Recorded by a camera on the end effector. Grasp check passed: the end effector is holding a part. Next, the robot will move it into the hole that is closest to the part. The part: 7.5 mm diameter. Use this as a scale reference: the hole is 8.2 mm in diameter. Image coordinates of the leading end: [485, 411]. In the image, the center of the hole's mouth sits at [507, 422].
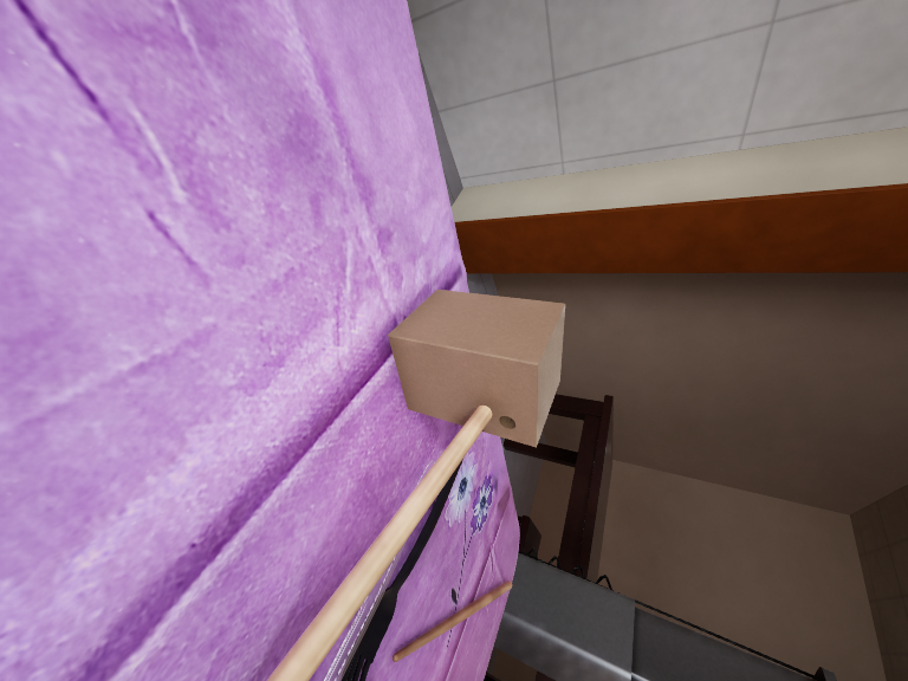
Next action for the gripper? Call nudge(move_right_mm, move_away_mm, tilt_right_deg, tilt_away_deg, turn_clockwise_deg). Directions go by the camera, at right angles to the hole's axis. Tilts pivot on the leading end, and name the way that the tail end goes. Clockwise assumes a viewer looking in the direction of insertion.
nudge(11.4, 4.6, 5, 8, 0)
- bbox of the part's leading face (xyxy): [478, 404, 492, 418]
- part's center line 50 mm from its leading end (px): [427, 491]
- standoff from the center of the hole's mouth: 4 mm
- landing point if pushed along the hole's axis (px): [488, 405]
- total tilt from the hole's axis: 9°
